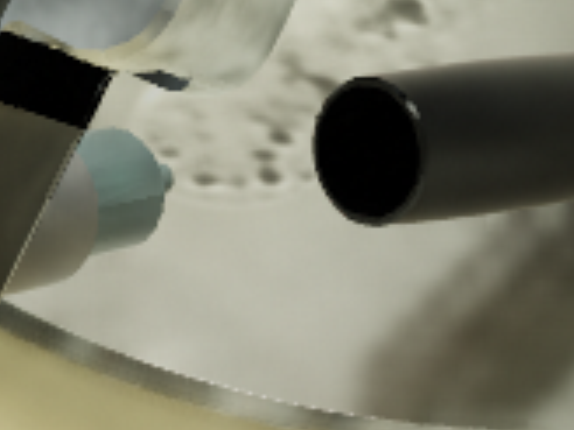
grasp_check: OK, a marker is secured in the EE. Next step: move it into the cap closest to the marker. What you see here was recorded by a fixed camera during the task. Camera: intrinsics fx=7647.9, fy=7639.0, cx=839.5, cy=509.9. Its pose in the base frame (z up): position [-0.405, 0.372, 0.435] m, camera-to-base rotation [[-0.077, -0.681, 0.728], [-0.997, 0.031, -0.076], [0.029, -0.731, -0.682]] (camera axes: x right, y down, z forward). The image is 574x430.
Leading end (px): [167, 177]
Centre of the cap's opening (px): [367, 152]
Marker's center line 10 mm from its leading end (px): [88, 194]
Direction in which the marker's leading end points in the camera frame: [0.53, -0.17, 0.83]
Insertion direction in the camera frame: [0.59, -0.12, 0.80]
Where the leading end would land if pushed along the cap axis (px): [417, 144]
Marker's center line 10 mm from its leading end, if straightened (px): [80, 188]
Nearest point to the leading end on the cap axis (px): [116, 184]

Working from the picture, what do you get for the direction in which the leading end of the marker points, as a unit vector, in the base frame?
[0.68, -0.60, -0.43]

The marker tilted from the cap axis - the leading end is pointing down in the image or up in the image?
Up

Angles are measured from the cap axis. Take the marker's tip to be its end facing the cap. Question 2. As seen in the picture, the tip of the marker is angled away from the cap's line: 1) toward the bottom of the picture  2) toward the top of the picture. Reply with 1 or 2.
2

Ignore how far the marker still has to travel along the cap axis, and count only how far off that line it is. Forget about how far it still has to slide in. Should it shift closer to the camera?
No

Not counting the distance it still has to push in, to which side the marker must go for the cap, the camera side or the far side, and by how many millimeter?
To the far side, 5 mm.

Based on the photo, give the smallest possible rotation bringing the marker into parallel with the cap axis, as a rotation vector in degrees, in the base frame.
[-1, 2, -4]

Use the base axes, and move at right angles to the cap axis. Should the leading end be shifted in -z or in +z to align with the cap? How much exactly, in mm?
3 mm -z

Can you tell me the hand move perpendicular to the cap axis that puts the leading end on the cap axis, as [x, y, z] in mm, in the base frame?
[2.3, 4.0, -2.6]

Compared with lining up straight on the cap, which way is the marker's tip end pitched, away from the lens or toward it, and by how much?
Away from the lens, 4°

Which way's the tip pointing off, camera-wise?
Away from the camera.

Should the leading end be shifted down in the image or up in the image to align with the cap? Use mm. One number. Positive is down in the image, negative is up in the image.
0
